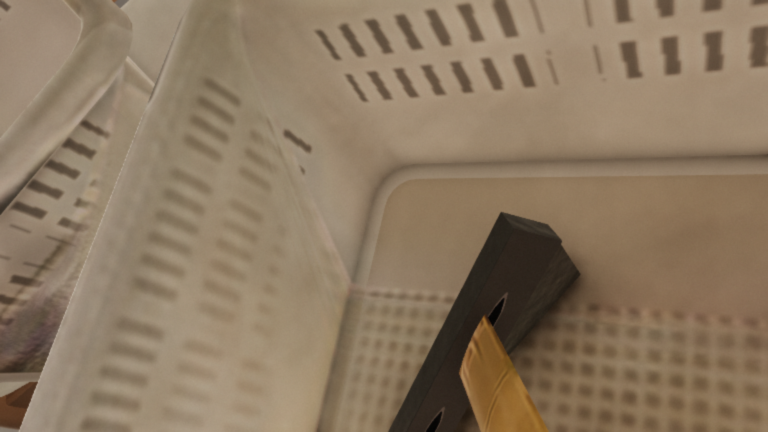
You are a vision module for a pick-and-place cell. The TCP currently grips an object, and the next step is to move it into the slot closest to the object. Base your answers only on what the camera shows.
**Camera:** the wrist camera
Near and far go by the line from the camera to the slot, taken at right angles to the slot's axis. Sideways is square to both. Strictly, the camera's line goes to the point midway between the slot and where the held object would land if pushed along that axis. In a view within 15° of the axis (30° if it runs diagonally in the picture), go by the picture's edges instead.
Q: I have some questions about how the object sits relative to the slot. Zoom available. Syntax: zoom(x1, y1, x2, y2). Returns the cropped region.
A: zoom(350, 142, 640, 432)
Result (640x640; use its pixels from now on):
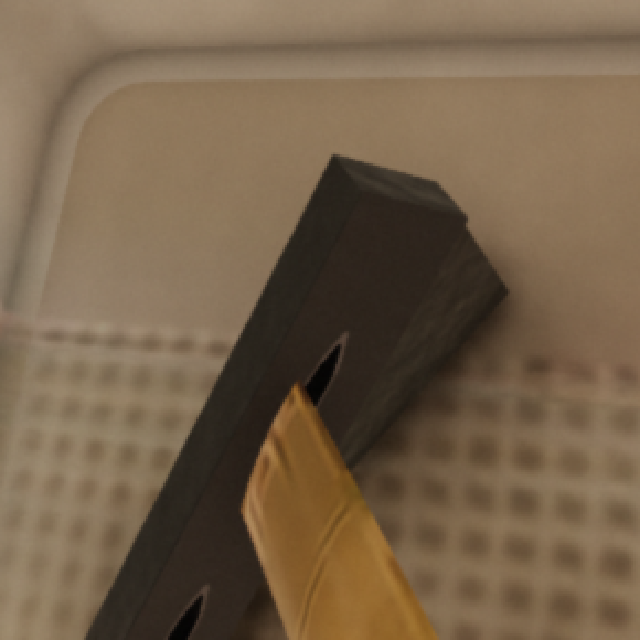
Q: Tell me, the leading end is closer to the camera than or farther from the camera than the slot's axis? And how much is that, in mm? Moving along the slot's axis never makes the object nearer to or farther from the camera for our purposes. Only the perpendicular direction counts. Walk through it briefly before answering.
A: Leading end at [269, 445], slot at [307, 402]
Gap along the axis ≈ 21.5 mm
Pushed straight in, it lands at [237, 382]
Its miss has a component of 49.9 px closer to the camera
Scale that way ≈ 3.25 px/mm
Offset = 49.9 / 3.25 = 15.4 mm
Answer: closer, 15.4 mm
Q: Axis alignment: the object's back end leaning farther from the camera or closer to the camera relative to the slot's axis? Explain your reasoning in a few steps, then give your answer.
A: Leading end at [269, 445]
50 mm back along its center line: [333, 590]
If it were straight, that would be at [361, 629]
The difference has a component of 41.5 px closer to the camera
At about 3.66 px/mm, that's 41.5 / 3.66 = 11.3 mm
Its back end leans asin(11.3 / 50) = 13° that way, so its leading end points farther from the camera
Answer: closer
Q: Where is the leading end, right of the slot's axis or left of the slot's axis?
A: left
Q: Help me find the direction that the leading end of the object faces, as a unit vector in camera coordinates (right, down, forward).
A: [-0.09, -0.31, 0.95]
